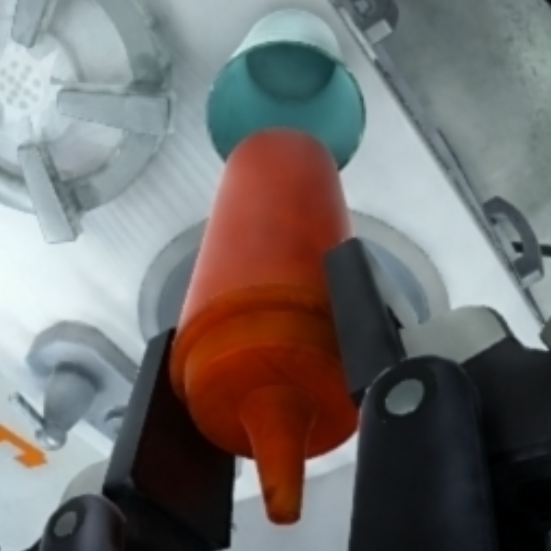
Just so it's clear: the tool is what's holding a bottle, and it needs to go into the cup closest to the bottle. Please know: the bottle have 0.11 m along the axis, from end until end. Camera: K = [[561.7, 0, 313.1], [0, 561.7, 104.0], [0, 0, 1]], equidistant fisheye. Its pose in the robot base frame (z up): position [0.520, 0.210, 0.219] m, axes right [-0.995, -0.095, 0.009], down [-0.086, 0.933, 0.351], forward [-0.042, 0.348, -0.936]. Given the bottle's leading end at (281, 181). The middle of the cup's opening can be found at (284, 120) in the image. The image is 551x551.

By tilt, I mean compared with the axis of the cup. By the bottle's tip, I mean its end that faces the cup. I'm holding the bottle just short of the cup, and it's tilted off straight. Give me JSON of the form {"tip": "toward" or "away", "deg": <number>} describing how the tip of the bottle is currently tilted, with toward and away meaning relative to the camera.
{"tip": "away", "deg": 6}
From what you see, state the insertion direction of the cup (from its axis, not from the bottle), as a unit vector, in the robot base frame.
[0.00, 0.00, -1.00]
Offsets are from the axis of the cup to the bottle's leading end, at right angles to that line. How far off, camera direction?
17.0 mm too far from the camera.
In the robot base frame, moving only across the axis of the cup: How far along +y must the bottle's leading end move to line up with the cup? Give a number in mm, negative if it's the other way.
-17.0
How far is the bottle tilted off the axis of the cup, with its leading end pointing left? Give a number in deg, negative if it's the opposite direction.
1
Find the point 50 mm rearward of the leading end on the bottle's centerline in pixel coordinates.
(279, 271)
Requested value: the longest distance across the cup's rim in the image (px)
153 px
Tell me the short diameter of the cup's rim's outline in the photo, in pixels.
142 px
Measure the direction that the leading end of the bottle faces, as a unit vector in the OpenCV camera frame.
[-0.05, -0.25, 0.97]
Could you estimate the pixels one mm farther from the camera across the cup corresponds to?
3.2
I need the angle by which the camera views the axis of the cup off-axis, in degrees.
22°
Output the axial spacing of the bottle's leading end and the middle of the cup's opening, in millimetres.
6.1 mm
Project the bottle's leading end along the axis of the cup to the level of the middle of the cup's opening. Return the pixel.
(282, 172)
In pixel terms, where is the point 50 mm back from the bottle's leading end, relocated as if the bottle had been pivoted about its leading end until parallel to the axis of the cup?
(271, 290)
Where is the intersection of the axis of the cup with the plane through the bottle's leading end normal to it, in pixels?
(284, 128)
